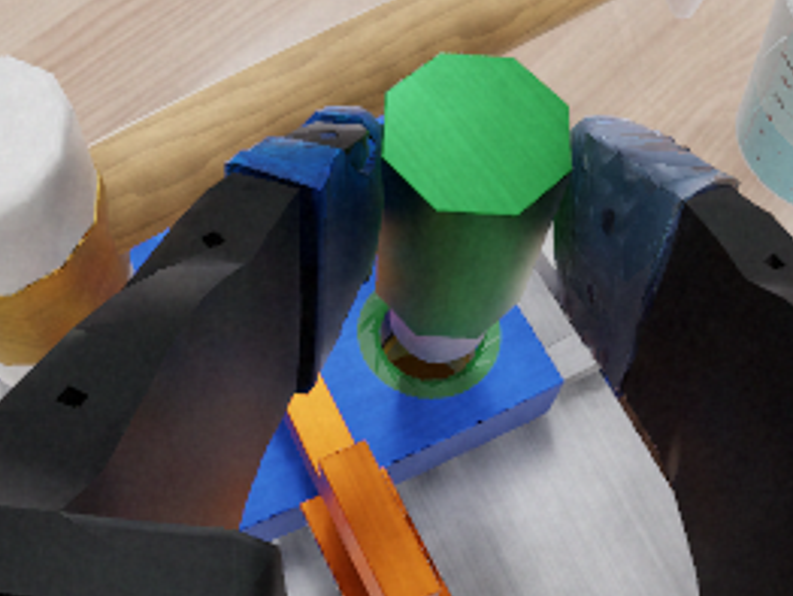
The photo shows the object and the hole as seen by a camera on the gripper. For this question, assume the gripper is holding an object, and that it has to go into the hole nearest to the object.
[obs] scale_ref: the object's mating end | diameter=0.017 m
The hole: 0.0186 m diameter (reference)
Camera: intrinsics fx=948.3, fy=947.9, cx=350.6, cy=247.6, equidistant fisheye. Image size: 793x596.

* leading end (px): [437, 324]
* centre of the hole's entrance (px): [429, 331]
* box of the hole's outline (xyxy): [376, 285, 482, 380]
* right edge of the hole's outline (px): [482, 341]
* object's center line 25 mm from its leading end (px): [449, 266]
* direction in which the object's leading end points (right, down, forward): [0.01, 0.43, 0.90]
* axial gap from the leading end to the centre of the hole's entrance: 9.8 mm
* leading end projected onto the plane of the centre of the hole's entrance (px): [432, 348]
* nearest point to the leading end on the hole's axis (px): [433, 307]
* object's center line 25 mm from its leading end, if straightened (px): [450, 251]

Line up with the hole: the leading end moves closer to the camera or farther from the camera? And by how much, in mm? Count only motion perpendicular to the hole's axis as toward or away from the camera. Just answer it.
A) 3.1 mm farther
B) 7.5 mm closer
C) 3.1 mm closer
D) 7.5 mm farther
A

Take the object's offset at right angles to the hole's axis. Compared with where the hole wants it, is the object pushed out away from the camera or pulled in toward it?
Pulled in

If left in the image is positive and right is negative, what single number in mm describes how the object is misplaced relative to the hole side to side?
-1.1 mm

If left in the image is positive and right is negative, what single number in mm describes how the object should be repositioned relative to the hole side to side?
+1.1 mm

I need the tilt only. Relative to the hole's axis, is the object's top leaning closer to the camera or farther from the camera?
closer
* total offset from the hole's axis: 3.3 mm
